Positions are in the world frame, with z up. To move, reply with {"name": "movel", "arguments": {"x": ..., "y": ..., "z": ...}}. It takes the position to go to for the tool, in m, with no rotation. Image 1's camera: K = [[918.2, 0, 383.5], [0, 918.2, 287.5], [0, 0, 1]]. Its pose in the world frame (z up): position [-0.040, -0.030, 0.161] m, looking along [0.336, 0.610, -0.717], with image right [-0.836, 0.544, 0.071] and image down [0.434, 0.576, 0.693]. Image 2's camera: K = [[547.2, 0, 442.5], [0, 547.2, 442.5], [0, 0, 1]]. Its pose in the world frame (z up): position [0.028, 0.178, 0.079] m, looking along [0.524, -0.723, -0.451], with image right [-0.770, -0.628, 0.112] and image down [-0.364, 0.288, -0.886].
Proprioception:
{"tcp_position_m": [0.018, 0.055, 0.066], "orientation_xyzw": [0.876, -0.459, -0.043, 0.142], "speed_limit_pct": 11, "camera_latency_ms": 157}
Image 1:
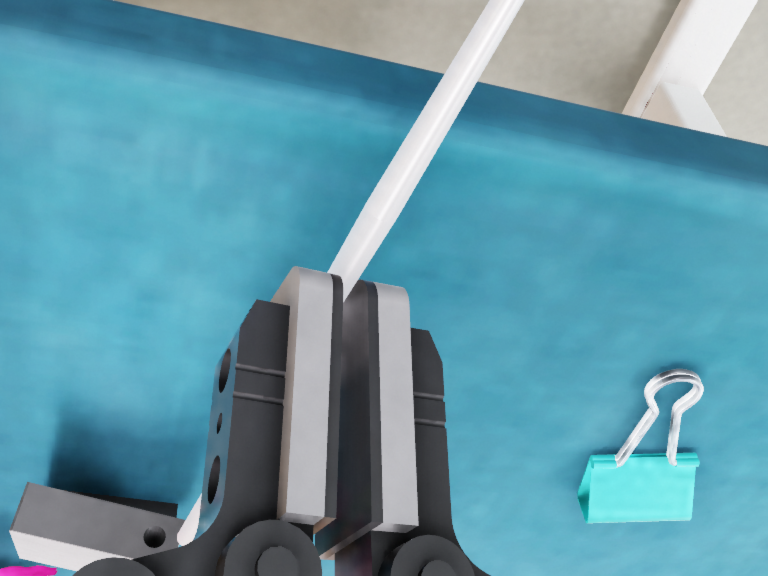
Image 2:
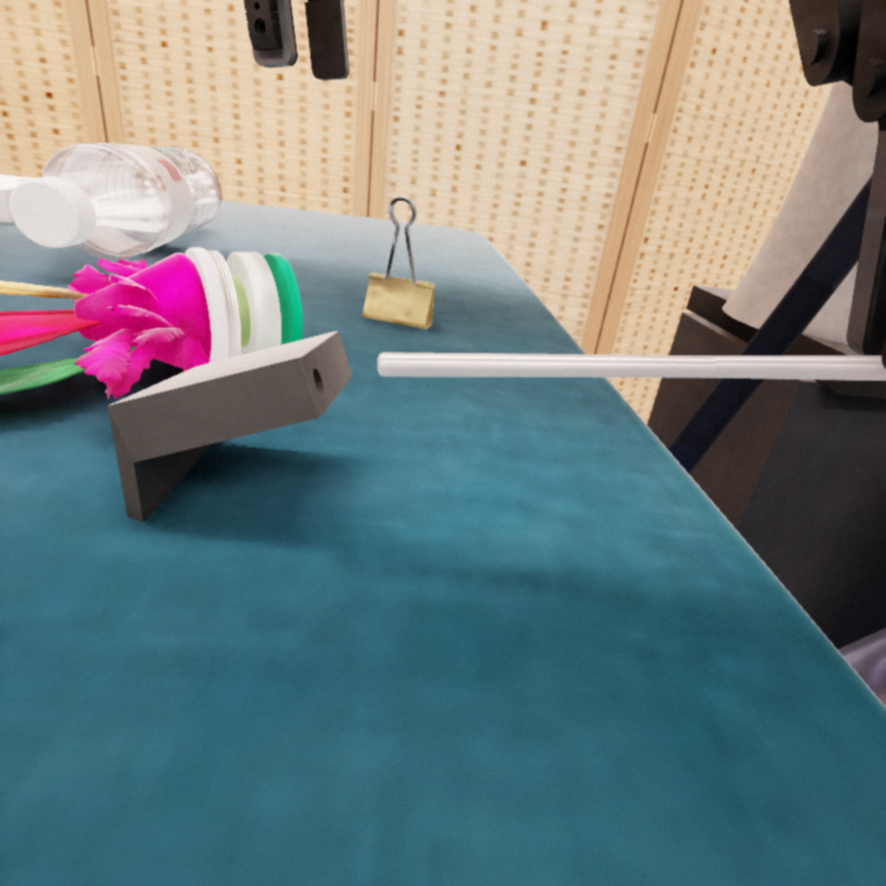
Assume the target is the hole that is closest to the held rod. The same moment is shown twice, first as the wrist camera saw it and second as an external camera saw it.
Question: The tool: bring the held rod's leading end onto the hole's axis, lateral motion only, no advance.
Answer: {"name": "movel", "arguments": {"x": 0.022, "y": 0.050, "z": 0.064}}

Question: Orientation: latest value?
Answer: [0.876, -0.459, -0.043, 0.142]
